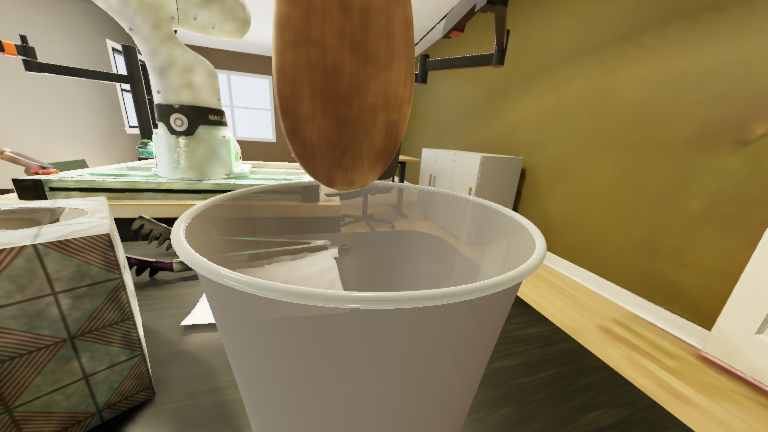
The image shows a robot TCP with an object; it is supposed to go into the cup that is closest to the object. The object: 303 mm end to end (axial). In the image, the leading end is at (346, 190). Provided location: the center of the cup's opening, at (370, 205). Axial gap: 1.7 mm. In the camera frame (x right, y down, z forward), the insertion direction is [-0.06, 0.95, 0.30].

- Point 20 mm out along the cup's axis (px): (373, 140)
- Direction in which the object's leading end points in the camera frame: [-0.03, 0.97, 0.24]
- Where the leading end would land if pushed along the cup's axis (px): (346, 194)
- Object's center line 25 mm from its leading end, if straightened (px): (347, 117)
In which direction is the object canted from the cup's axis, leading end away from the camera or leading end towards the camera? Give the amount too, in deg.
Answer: 3 deg towards
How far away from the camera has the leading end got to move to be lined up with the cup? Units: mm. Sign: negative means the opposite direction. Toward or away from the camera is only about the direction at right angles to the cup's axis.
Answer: -13.8
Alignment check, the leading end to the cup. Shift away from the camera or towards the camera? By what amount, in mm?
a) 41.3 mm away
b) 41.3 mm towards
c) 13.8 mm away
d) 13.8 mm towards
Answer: d
